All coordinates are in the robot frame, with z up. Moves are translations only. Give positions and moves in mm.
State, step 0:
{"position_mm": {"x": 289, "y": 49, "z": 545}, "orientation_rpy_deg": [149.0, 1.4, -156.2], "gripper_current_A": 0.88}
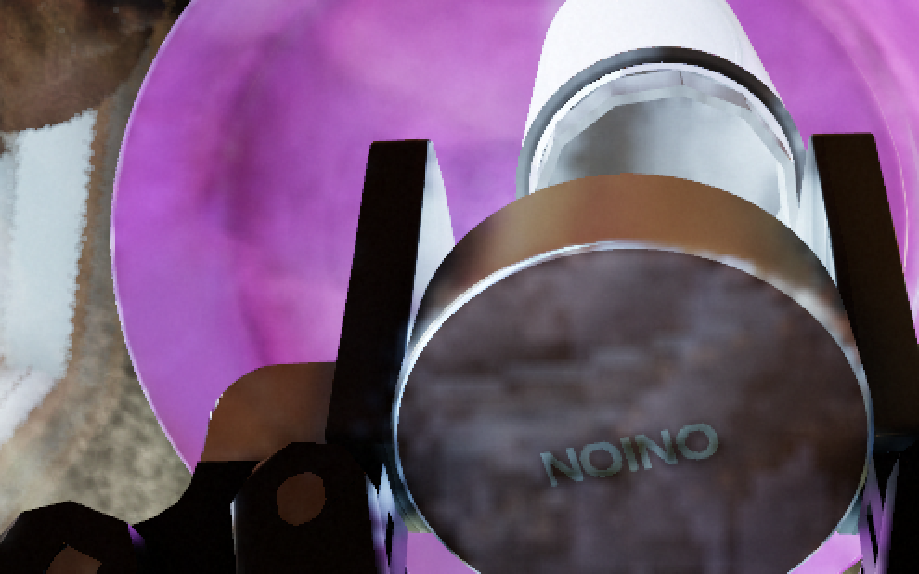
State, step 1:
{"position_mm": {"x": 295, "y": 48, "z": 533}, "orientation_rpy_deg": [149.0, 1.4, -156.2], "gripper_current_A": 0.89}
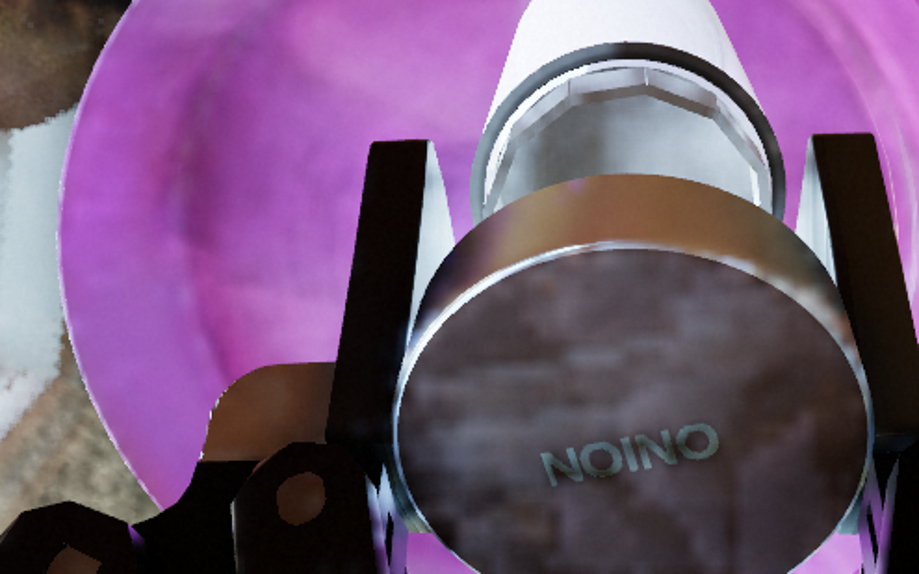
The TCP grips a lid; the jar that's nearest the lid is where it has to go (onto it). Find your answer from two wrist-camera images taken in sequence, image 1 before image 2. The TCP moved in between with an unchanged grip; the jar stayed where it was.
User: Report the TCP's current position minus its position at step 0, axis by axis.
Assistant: {"x": 6, "y": -1, "z": -12}
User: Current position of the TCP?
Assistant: {"x": 295, "y": 48, "z": 533}
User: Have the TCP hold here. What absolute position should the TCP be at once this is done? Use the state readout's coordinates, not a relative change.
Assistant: {"x": 295, "y": 48, "z": 533}
